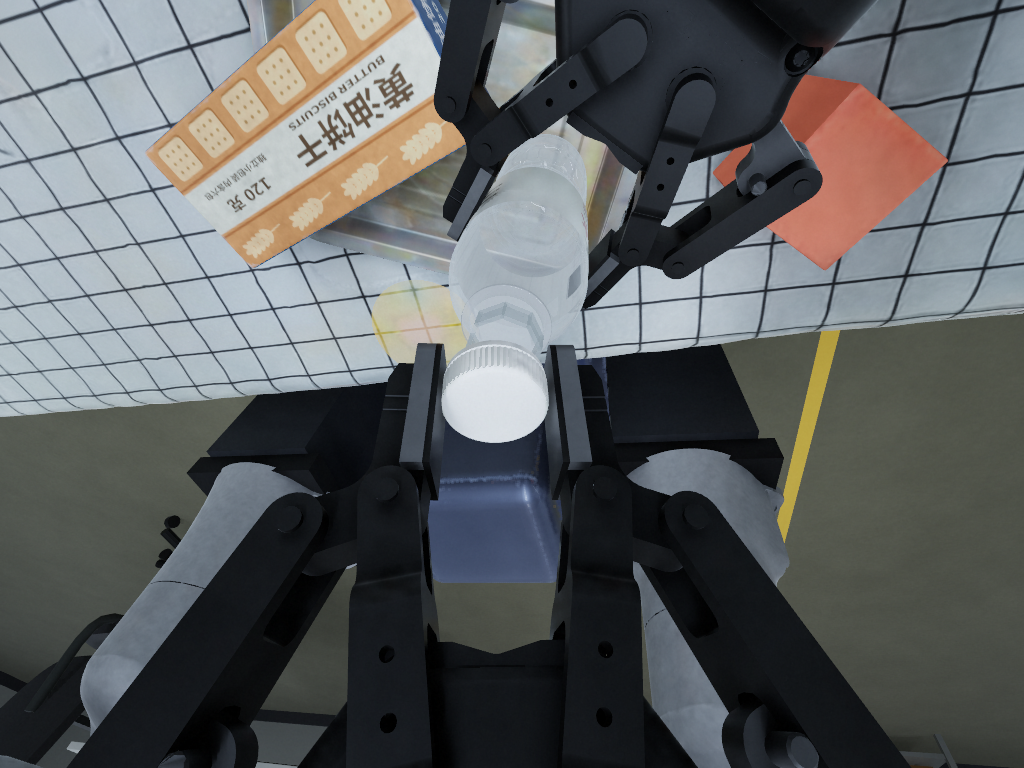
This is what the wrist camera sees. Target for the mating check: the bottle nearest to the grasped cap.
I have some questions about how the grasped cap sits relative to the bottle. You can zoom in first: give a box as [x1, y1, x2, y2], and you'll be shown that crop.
[420, 300, 570, 450]
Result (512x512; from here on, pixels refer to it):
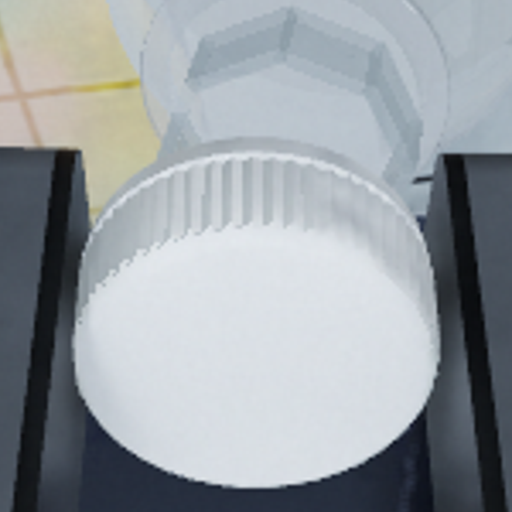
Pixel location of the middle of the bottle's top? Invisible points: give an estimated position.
(285, 164)
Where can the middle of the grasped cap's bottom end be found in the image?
(256, 273)
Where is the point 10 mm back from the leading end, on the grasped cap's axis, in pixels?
(256, 355)
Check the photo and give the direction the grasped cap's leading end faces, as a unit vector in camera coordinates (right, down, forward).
[-0.02, -0.67, 0.74]
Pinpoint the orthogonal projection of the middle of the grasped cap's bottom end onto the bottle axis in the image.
(259, 267)
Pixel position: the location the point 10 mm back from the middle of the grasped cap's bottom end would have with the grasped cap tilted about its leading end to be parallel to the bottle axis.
(237, 348)
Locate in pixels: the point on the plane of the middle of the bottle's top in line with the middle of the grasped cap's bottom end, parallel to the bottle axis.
(282, 170)
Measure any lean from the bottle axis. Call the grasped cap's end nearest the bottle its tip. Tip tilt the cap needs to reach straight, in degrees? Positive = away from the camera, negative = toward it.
+2°
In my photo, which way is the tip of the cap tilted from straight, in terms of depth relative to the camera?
Toward the camera
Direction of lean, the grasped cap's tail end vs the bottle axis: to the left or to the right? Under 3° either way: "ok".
Right
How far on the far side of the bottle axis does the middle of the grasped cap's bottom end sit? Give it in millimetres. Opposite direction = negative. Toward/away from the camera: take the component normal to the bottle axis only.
0.7
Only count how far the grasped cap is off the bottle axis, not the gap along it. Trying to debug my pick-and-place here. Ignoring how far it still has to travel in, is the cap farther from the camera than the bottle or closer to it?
Farther
